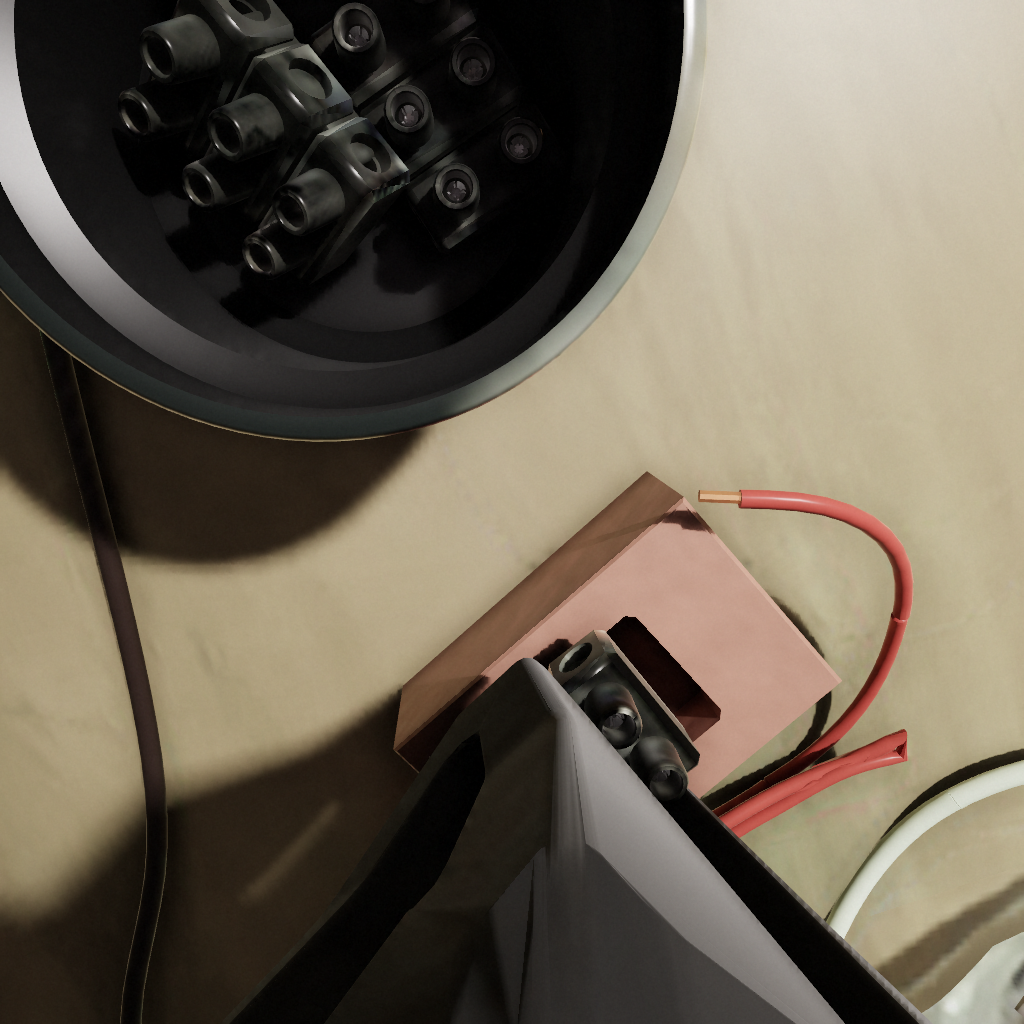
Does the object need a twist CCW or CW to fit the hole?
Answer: It needs a 4° twist CCW.

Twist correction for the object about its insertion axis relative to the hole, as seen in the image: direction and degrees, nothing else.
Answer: counterclockwise 4°

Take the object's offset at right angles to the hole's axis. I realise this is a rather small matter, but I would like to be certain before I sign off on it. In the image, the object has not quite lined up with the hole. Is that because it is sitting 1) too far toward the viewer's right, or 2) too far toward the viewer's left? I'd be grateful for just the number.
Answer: 2

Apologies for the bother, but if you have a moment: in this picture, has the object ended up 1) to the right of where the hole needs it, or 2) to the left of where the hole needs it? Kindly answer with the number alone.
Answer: 2

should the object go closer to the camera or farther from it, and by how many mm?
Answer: farther from the camera, 4.7 mm

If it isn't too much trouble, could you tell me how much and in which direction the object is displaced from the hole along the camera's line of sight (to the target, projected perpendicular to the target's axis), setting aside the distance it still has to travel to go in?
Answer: 4.7 mm toward the camera

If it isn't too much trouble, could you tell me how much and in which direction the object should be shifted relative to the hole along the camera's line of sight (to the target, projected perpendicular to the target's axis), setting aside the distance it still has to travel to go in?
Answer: 4.7 mm away from the camera
